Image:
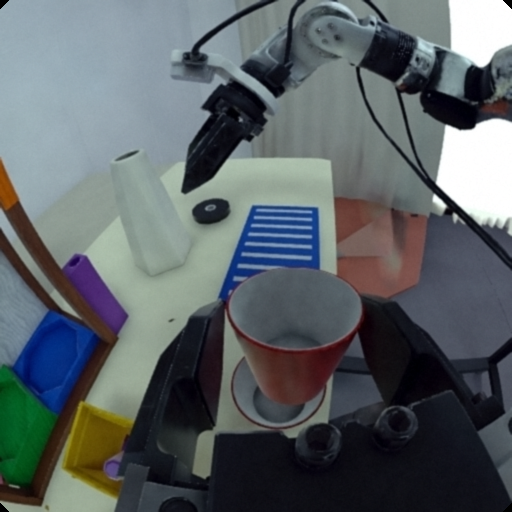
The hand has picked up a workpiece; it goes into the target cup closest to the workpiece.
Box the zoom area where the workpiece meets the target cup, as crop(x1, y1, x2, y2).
crop(190, 270, 380, 460)
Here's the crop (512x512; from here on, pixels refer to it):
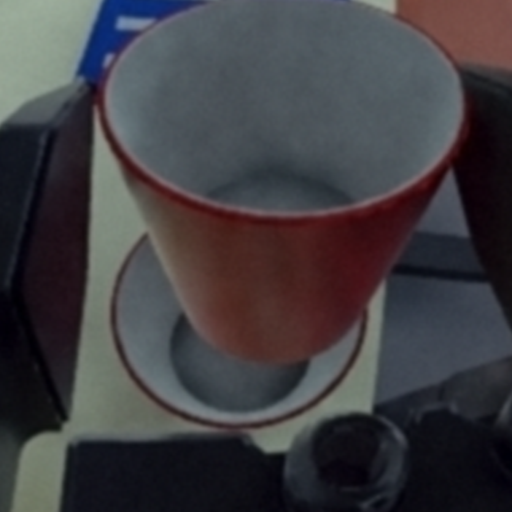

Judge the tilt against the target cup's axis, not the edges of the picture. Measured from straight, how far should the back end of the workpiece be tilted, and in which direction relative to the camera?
16°, toward the camera

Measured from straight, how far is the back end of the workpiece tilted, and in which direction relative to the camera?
16°, away from the camera

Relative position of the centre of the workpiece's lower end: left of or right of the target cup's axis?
Right

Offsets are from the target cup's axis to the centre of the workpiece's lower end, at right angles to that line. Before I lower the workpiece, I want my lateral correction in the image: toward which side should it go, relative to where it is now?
The left.
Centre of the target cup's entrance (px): (239, 305)
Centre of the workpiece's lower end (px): (273, 287)
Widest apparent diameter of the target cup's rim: 242 px
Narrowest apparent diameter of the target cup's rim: 219 px
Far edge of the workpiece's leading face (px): (273, 219)
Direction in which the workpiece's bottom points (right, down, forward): [0.06, 0.90, 0.44]
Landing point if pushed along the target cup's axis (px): (272, 305)
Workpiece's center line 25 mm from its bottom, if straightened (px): (278, 236)
